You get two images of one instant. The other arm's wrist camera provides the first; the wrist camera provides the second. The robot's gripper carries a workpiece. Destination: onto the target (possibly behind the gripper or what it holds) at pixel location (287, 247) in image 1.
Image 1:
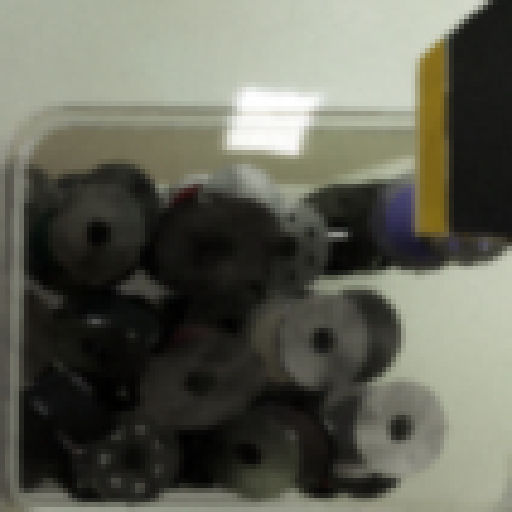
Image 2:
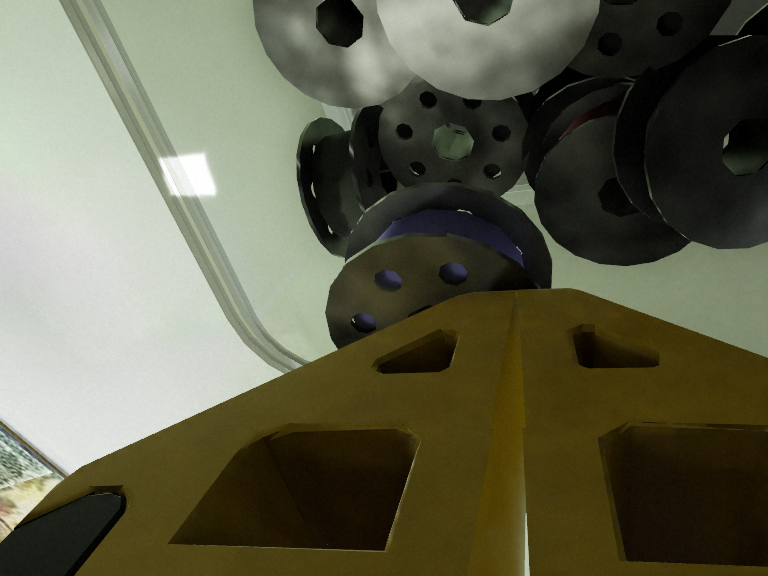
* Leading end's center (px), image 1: (421, 221)
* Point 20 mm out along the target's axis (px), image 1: (390, 228)
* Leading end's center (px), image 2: (446, 271)
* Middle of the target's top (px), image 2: (452, 143)
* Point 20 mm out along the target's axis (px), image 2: (420, 226)
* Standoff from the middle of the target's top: 30 mm
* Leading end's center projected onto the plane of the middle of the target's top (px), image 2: (489, 134)
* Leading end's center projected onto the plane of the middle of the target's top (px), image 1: (265, 249)

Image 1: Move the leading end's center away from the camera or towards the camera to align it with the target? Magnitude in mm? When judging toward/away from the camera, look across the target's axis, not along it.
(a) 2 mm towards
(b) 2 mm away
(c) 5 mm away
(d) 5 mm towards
c

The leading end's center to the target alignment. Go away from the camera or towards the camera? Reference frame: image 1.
Away

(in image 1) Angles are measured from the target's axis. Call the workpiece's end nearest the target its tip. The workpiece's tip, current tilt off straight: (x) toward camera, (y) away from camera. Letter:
y

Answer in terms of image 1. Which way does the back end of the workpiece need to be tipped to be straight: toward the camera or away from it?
The back end needs to be tipped away from the camera.

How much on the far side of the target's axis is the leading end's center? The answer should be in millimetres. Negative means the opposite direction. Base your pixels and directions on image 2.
-3

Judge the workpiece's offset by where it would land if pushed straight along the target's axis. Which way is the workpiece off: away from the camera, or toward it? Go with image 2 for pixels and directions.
toward

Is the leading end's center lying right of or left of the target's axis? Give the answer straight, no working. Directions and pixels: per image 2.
Right
